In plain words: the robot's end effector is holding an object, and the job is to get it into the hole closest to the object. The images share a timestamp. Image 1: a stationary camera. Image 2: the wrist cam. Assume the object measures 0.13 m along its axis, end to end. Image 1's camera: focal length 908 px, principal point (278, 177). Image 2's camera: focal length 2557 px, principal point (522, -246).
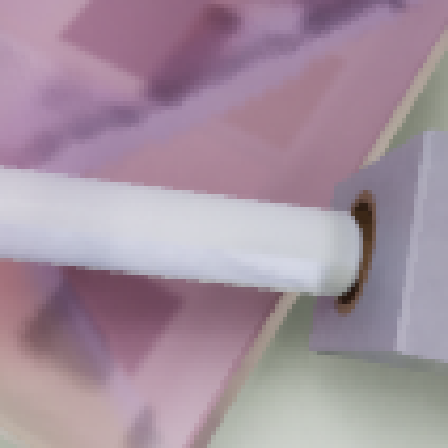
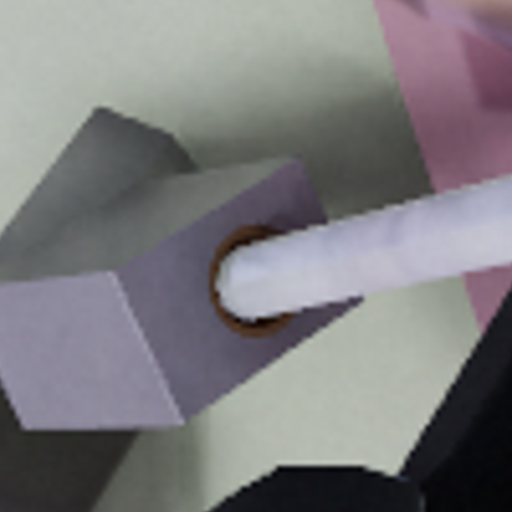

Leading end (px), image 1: (354, 256)
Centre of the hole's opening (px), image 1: (353, 252)
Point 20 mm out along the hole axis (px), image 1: (130, 207)
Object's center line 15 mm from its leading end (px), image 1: (183, 234)
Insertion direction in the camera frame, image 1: [0.96, 0.21, 0.19]
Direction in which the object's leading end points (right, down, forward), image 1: [0.97, 0.13, 0.19]
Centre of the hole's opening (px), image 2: (257, 280)
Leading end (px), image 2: (244, 283)
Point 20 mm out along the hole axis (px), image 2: (367, 269)
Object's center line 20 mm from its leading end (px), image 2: (348, 258)
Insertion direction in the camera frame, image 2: [-0.61, 0.21, 0.77]
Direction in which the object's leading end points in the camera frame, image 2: [-0.58, 0.28, 0.77]
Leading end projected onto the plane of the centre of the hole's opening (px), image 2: (242, 283)
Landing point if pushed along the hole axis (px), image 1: (358, 257)

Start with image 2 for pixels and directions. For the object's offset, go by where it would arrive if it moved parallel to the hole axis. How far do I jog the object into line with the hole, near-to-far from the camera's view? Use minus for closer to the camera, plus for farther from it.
+2 mm

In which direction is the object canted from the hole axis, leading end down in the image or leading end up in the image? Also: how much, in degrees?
4 degrees down

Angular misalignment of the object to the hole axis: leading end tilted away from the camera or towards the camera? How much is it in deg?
1 degree away

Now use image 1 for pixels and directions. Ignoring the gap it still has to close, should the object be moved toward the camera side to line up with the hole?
No
